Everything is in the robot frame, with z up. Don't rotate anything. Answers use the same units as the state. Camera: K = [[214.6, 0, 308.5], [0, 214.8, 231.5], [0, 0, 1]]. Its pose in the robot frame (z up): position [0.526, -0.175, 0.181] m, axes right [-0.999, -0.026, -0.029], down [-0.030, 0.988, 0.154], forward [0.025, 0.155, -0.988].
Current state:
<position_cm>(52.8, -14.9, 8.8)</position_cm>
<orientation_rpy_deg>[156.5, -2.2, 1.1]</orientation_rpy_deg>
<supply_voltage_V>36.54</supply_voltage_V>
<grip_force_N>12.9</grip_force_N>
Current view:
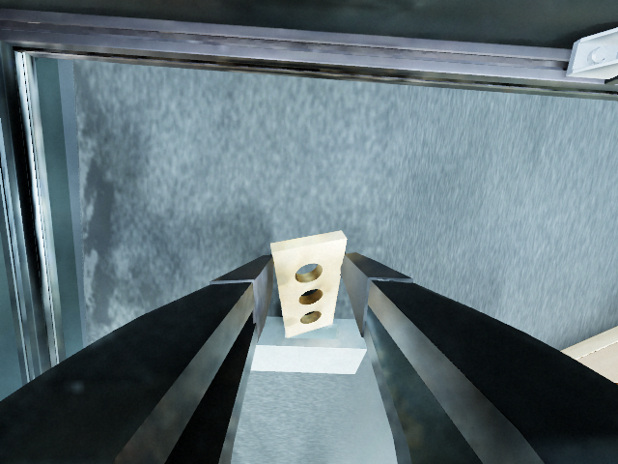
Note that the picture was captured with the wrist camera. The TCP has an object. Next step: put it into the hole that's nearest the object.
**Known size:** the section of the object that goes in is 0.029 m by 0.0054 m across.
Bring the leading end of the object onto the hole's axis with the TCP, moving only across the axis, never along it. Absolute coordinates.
(52.6, -14.9, 8.8)

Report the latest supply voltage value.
36.54 V
